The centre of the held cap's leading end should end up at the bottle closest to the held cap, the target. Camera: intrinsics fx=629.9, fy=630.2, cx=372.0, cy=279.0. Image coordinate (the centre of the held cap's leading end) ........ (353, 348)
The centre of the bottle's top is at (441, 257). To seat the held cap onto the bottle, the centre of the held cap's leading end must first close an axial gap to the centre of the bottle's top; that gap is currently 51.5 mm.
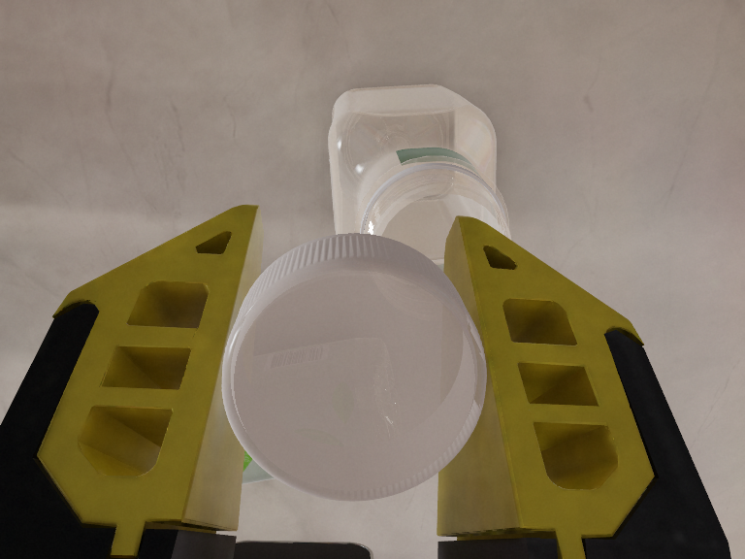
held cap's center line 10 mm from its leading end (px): (354, 373)
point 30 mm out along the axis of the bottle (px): (462, 307)
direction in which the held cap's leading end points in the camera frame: [-0.05, -0.28, 0.96]
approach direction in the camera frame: [-0.04, -0.38, 0.93]
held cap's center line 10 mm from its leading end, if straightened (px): (354, 379)
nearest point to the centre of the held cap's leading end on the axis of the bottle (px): (484, 359)
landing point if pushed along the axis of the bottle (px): (350, 248)

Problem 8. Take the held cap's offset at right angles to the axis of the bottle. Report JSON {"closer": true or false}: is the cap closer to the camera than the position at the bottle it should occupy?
{"closer": true}

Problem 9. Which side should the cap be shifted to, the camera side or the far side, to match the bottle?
The far side, 7.7 mm.

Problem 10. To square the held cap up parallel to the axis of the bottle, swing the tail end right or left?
left

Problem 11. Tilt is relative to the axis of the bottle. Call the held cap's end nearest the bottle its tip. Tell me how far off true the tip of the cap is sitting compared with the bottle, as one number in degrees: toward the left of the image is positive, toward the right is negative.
2°

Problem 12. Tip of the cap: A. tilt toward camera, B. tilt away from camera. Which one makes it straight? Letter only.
A

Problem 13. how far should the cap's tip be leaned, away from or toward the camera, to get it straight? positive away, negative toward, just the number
-5°
